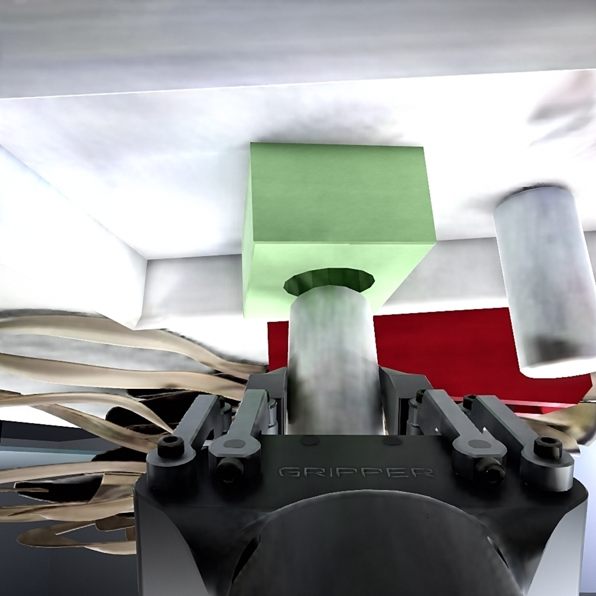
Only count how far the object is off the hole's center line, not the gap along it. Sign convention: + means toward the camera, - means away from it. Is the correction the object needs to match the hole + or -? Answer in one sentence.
The correction is +.

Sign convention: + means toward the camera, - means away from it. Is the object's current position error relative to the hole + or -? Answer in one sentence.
The error is -.

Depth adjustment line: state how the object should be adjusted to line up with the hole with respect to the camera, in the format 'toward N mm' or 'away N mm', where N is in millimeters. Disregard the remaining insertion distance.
toward 13.0 mm

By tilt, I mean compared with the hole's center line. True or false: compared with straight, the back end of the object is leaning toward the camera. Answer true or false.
true

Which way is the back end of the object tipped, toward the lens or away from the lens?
Toward the lens
